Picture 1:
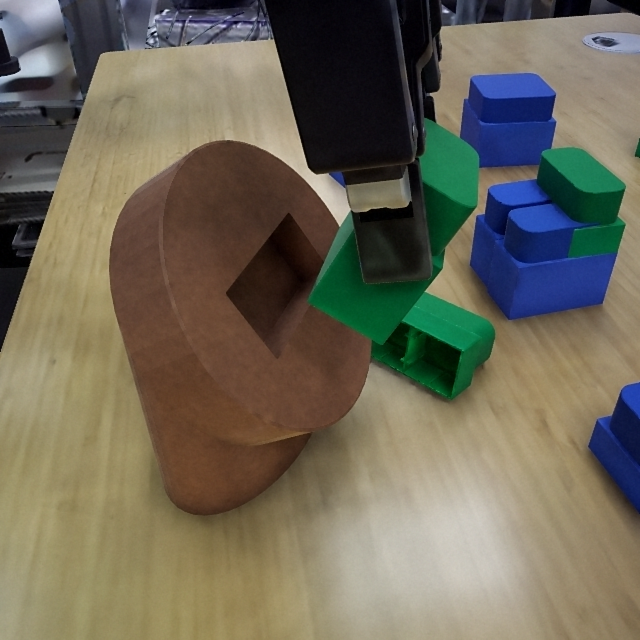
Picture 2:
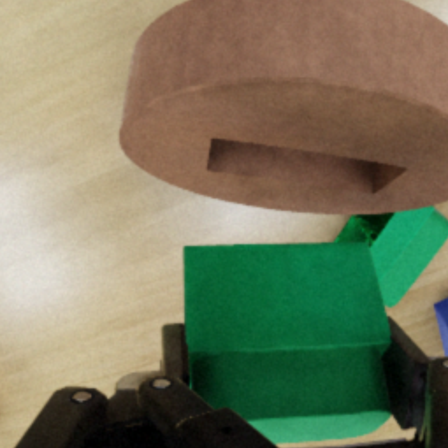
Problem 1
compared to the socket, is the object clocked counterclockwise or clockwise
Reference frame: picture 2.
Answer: counterclockwise
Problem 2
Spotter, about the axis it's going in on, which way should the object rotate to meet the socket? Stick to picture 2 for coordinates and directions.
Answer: Clockwise
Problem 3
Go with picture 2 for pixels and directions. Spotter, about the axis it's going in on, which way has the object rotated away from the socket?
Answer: Counterclockwise
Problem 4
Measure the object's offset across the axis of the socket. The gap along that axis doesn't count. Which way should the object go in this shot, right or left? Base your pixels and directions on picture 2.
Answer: It should go right.
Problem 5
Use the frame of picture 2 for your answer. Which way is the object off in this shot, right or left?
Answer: It's off to the left.
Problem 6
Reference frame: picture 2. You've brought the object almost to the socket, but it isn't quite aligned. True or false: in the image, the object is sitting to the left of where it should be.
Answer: True
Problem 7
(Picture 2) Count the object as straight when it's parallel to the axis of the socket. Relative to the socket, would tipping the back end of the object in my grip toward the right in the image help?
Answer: No
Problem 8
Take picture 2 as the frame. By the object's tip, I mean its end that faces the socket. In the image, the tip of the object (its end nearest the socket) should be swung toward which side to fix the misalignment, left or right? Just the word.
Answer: right
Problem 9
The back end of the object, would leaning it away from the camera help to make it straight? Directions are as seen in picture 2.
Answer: Yes
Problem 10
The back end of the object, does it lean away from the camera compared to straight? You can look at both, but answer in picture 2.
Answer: No
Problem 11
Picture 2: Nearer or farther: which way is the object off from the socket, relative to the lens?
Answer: Farther
